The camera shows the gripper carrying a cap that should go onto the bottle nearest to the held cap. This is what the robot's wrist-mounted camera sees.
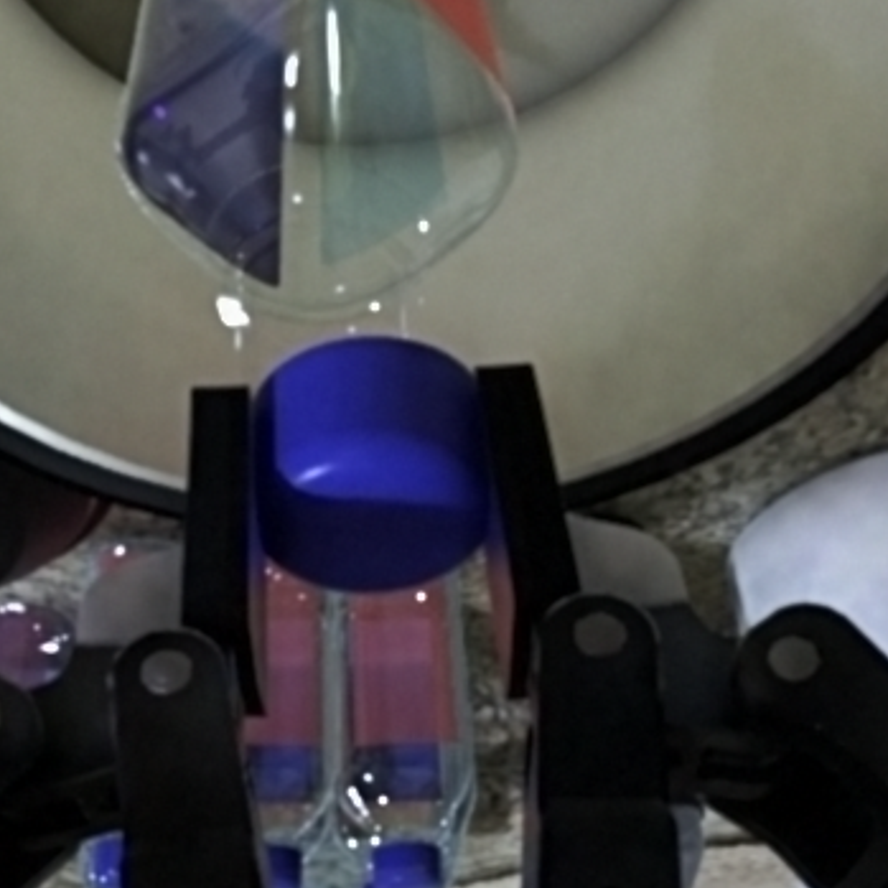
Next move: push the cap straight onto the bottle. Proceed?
No. Swing the cap's back end 6° further from the camera, pivoting on its leading end. Move the cap 6.0 mm to the left and 7.7 mm further from the camera. Then slide it straight on.
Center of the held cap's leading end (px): (368, 419)
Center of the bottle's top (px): (322, 363)
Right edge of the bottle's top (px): (410, 359)
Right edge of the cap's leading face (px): (486, 413)
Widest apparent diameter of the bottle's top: 175 px
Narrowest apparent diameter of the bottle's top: 111 px
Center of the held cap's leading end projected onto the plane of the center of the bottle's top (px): (363, 326)
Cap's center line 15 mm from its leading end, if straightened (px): (373, 513)
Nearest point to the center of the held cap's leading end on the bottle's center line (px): (324, 454)
